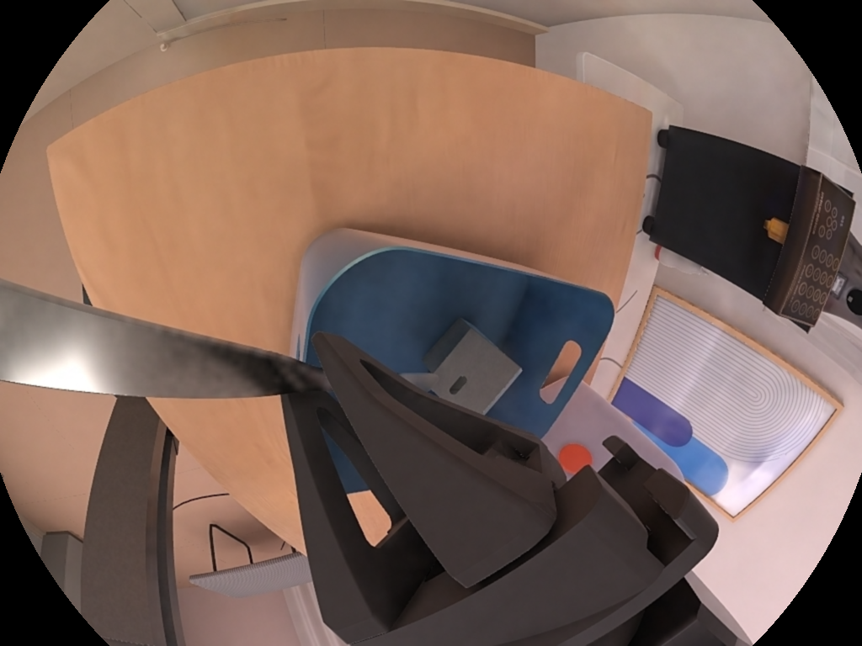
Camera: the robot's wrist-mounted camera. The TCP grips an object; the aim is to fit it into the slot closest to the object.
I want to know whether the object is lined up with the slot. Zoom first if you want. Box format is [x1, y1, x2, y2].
[390, 330, 490, 430]
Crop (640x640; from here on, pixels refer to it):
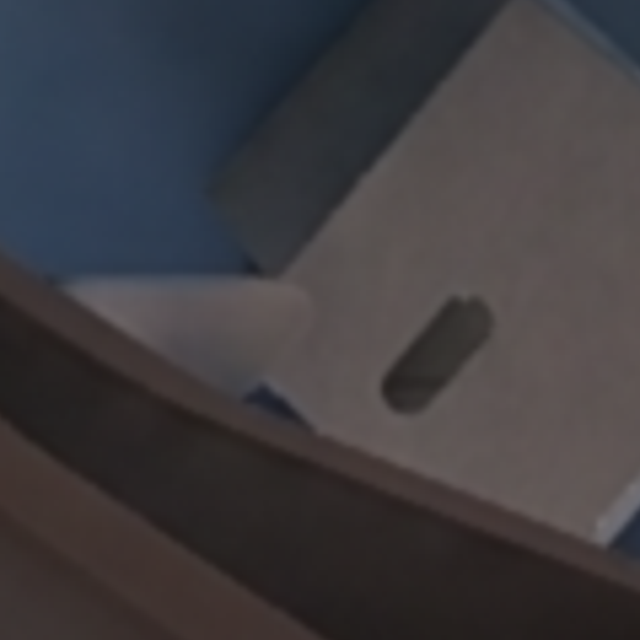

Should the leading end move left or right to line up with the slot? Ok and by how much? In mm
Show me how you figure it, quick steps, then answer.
Leading end at [278, 345], slot at [436, 354]
Gap along the axis ≈ 33.9 mm
Pushed straight in, it lands at [366, 349]
Its miss has a component of 70.7 px left
Scale that way ≈ 8.53 px/mm
Offset = 70.7 / 8.53 = 8.3 mm
Answer: Right, 8.3 mm

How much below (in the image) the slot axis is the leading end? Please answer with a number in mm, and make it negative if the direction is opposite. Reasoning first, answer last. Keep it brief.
Leading end at [278, 345], slot at [436, 354]
Gap along the axis ≈ 33.9 mm
Pushed straight in, it lands at [366, 349]
Its miss has a component of 6.4 px up in the image
Scale that way ≈ 8.73 px/mm
Offset = 6.4 / 8.73 = 0.7 mm
Answer: -0.7

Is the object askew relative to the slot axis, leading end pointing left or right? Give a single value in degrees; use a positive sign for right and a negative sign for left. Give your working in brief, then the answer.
Leading end at [278, 345]
30 mm back along its center line: [167, 343]
If it were straight, that would be at [172, 339]
The difference has a component of 5.4 px left
At about 11.14 px/mm, that's 5.4 / 11.14 = 0.5 mm
Its back end leans asin(0.5 / 30) = 1° that way, so its leading end points right
Answer: +1

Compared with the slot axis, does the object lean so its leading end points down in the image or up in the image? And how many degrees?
Up, 1 deg

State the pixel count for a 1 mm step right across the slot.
8.6

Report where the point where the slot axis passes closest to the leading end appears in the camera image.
[359, 351]

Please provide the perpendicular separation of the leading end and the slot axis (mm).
8.3 mm

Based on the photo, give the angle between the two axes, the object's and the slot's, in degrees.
1 deg
